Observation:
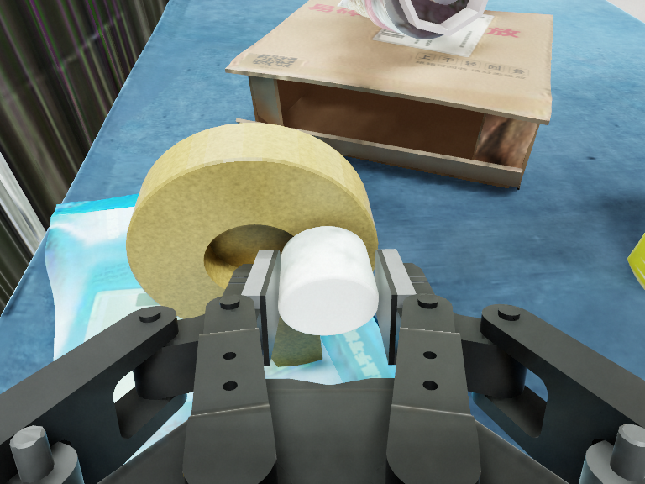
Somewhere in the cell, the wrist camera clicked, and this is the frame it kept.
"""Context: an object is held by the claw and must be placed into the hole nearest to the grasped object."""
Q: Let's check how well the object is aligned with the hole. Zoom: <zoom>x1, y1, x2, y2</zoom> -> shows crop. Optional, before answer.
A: <zoom>180, 60, 550, 430</zoom>
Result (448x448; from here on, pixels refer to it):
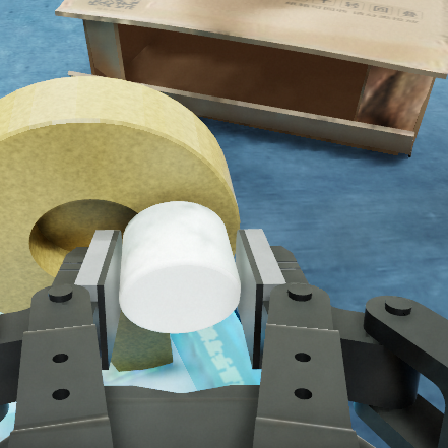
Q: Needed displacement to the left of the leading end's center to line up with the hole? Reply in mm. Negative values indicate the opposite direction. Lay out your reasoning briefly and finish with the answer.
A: Leading end at [174, 237], hole at [92, 246]
Gap along the axis ≈ 3.2 mm
Pushed straight in, it lands at [173, 229]
Its miss has a component of 81.5 px to the right
Scale that way ≈ 3.28 px/mm
Offset = 81.5 / 3.28 = 24.8 mm
So: 24.8
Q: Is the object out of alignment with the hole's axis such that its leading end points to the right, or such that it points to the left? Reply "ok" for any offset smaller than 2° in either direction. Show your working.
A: Leading end at [174, 237]
20 mm back along its center line: [179, 290]
If it were straight, that would be at [180, 289]
The difference has a component of 0.9 px to the left
At about 3.63 px/mm, that's 0.9 / 3.63 = 0.2 mm
Its rear end leans asin(0.2 / 20) = 1° that way, so its leading end points to the right
So: ok
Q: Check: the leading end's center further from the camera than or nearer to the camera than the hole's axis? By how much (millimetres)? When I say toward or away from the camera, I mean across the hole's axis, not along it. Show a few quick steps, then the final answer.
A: Leading end at [174, 237], hole at [92, 246]
Gap along the axis ≈ 3.2 mm
Pushed straight in, it lands at [173, 229]
Its miss has a component of 12.0 px nearer to the camera
Scale that way ≈ 2.31 px/mm
Offset = 12.0 / 2.31 = 5.2 mm
So: Nearer, 5.2 mm
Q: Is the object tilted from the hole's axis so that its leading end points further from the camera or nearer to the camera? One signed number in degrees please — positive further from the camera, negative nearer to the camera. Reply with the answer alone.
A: -2
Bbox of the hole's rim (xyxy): [29, 199, 154, 286]
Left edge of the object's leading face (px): [122, 239]
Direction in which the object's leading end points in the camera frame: [-0.07, -0.72, 0.69]
